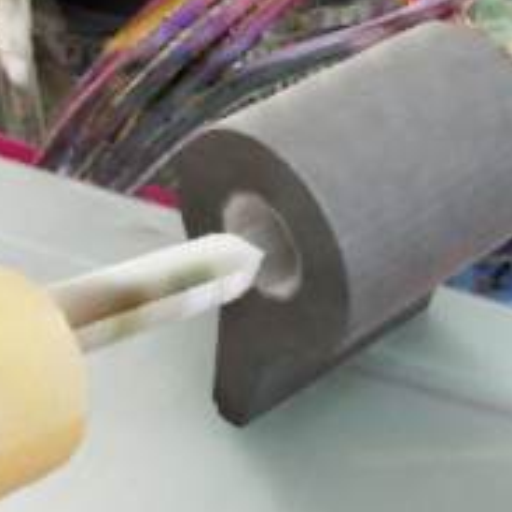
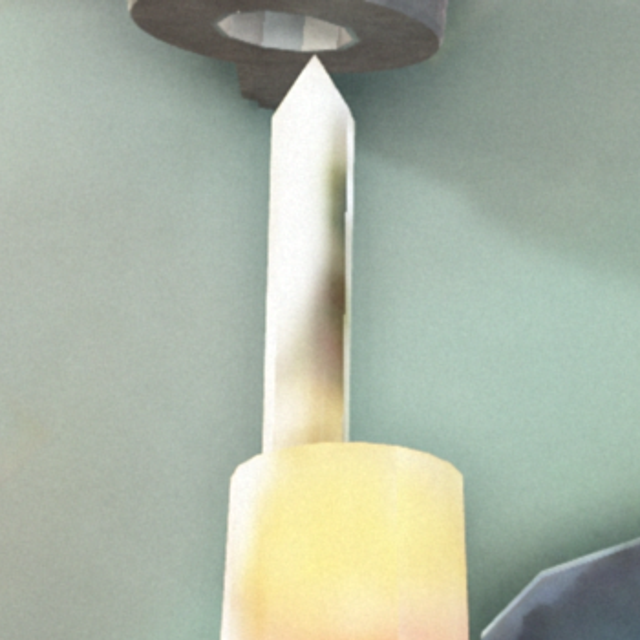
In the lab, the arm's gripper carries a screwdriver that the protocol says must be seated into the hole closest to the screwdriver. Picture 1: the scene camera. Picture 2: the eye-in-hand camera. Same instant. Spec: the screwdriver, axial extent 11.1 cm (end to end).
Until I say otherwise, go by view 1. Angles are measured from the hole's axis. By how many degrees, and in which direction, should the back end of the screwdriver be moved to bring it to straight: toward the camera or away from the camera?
18°, away from the camera
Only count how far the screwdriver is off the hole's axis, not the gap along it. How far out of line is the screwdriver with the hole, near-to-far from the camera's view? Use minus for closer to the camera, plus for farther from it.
-3.1 mm
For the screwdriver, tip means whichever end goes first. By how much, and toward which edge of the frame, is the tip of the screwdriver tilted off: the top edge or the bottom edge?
7° toward the bottom edge
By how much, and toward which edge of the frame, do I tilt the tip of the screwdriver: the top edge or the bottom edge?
7° toward the top edge
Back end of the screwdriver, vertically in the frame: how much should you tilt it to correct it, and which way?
7°, down
